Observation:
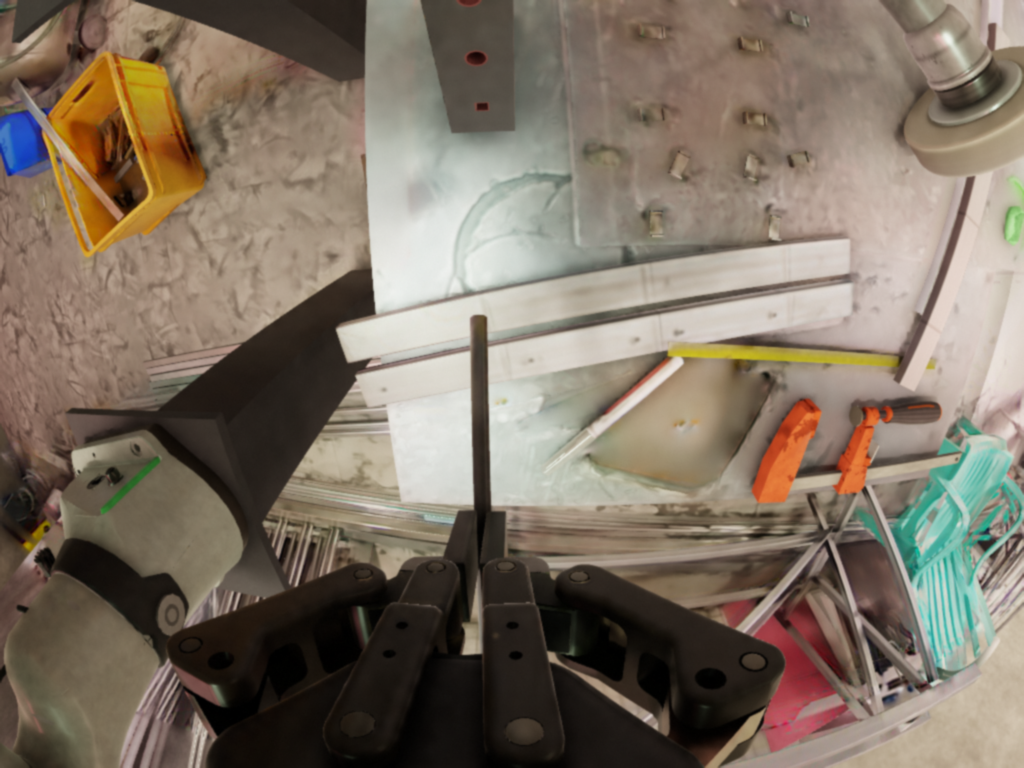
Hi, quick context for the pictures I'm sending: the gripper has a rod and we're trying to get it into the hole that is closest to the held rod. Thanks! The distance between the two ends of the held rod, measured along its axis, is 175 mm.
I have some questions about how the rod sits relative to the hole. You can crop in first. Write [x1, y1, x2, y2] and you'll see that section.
[230, 0, 720, 490]
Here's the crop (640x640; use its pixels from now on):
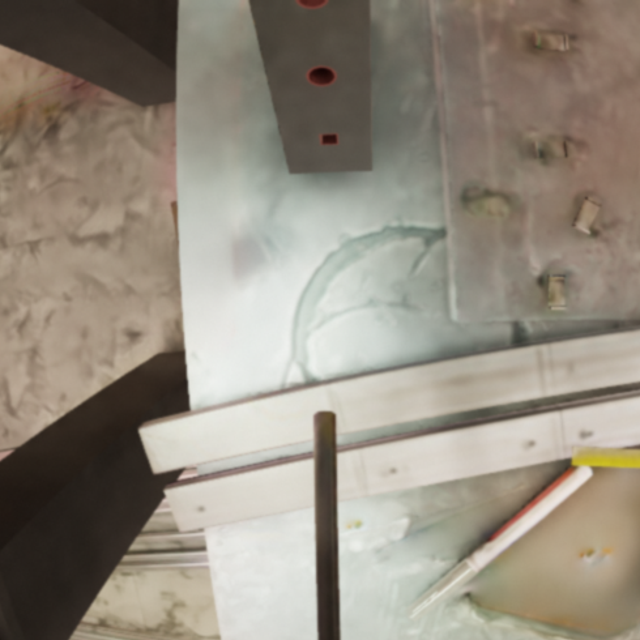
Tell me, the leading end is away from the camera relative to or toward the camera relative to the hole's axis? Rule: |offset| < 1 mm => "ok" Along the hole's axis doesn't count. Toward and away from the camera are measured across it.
Away
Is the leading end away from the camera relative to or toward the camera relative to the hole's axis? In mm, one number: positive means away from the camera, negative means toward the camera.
7.6
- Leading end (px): [324, 412]
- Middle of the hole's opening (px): [321, 76]
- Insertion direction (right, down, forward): [-0.01, -1.00, 0.07]
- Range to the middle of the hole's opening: 20.9 cm
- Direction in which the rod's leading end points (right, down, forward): [-0.02, -1.00, 0.05]
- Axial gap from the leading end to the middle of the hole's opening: 112.2 mm
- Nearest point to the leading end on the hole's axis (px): [313, 406]
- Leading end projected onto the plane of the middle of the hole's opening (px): [329, 91]
